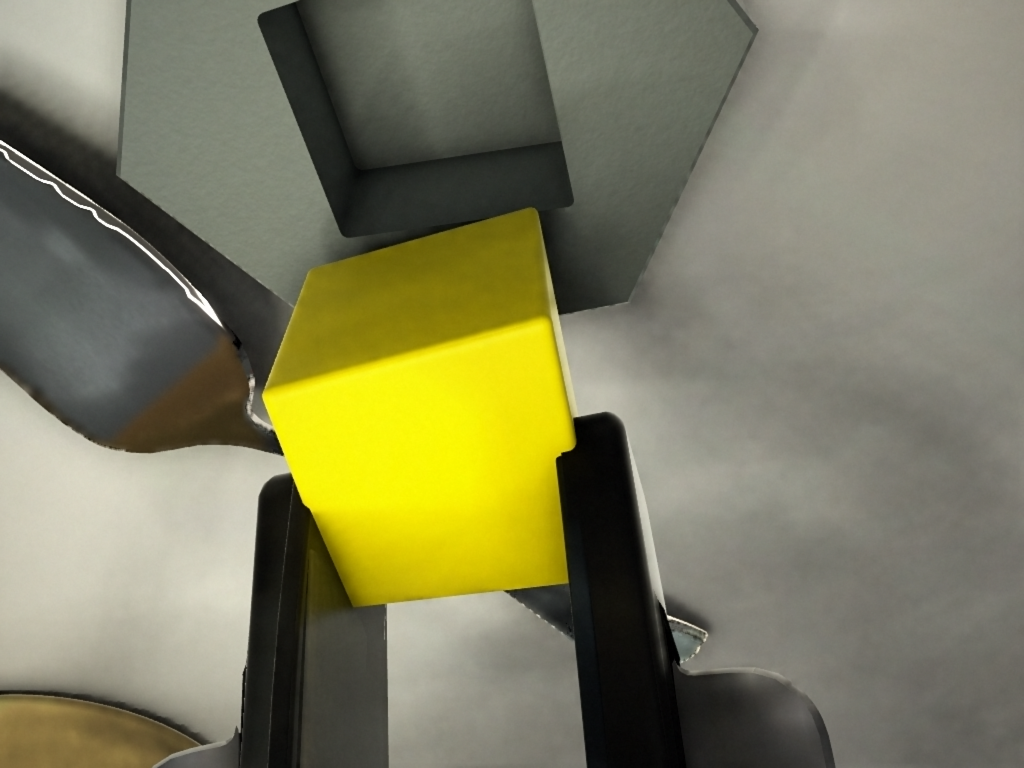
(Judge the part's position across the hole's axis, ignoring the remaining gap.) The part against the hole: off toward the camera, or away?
away
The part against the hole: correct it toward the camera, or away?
toward the camera
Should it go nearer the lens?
Yes
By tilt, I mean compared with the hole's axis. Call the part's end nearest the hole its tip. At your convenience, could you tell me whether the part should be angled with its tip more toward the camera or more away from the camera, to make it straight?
Toward
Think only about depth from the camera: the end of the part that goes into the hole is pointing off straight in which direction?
Away from the camera
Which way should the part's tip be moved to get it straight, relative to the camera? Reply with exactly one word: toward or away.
toward
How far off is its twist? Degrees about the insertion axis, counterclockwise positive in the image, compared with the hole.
-1.6
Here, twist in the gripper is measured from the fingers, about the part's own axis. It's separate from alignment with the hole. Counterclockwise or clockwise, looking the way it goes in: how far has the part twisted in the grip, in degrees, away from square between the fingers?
clockwise, 2.6 degrees
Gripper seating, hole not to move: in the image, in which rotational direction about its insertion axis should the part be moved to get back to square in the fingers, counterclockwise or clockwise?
Counterclockwise
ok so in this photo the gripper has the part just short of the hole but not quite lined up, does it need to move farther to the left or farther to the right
farther to the left
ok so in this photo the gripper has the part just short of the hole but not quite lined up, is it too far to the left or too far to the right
too far to the right
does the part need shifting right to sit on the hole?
no
